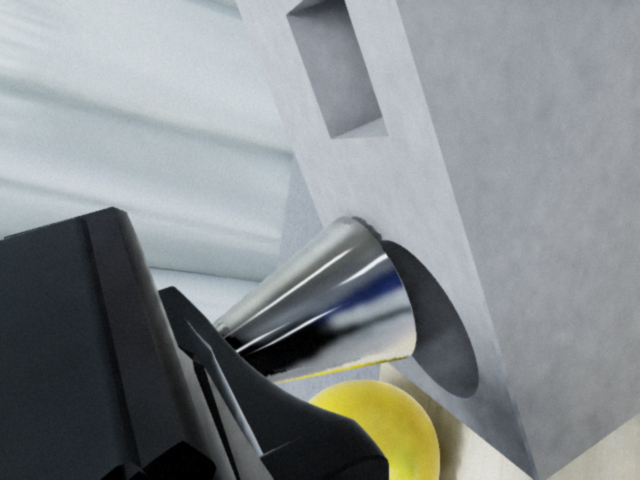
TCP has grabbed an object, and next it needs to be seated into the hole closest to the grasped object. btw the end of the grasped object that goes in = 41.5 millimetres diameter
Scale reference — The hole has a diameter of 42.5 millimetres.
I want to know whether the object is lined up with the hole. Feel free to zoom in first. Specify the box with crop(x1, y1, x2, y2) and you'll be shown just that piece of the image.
crop(230, 100, 610, 480)
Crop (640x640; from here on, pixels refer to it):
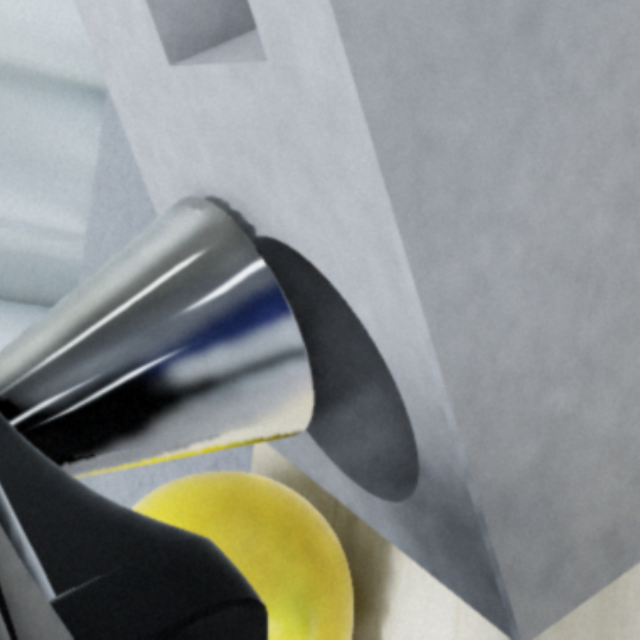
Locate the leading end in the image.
(235, 316)
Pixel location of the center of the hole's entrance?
(318, 368)
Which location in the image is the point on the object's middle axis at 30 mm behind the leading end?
(66, 397)
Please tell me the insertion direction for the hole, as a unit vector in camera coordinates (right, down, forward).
[0.87, -0.42, 0.26]
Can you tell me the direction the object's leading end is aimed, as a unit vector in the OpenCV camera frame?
[0.87, -0.38, 0.31]
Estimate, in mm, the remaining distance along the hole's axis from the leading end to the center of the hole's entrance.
3.4 mm
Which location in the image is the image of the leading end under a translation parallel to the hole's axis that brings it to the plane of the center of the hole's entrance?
(253, 306)
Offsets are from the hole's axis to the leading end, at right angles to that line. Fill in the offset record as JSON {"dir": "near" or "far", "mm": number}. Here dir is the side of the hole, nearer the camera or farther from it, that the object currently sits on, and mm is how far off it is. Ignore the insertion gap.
{"dir": "far", "mm": 12.1}
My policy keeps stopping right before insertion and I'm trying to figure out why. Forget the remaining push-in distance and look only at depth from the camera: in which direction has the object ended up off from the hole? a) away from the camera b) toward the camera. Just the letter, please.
a
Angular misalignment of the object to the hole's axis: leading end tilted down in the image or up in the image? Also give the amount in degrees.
Down, 2°
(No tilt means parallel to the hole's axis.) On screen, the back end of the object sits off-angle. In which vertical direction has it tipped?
Up
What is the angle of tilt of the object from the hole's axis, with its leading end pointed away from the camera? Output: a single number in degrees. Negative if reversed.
4
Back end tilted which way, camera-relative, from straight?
Toward the camera.
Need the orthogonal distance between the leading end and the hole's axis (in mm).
17.7 mm
